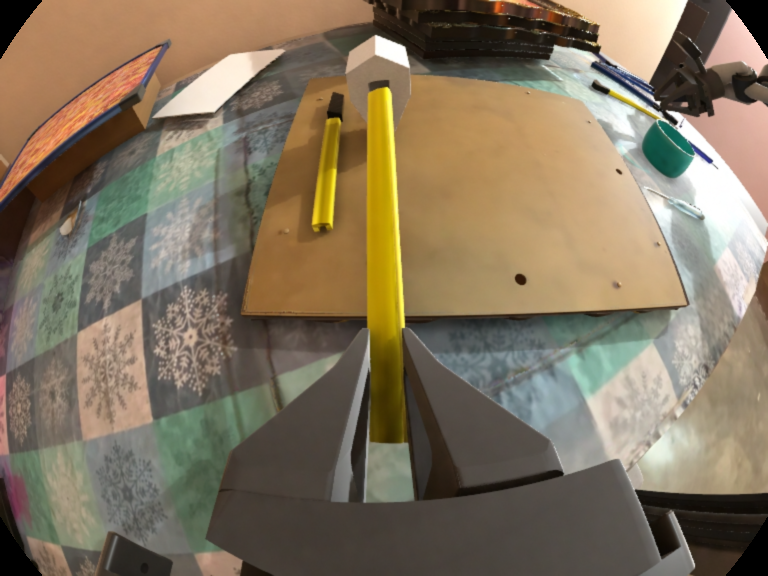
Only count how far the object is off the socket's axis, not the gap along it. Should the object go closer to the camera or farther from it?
Farther

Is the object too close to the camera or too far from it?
Too close

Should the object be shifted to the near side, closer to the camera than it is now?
No

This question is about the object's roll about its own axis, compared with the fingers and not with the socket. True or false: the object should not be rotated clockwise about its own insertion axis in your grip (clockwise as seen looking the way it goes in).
False

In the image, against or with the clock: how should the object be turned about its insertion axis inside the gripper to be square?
with the clock

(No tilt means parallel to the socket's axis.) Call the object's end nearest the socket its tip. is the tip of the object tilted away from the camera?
no

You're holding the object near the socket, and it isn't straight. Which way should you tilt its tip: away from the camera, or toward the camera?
away

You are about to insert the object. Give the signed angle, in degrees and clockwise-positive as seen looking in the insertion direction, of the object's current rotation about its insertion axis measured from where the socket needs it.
-17°
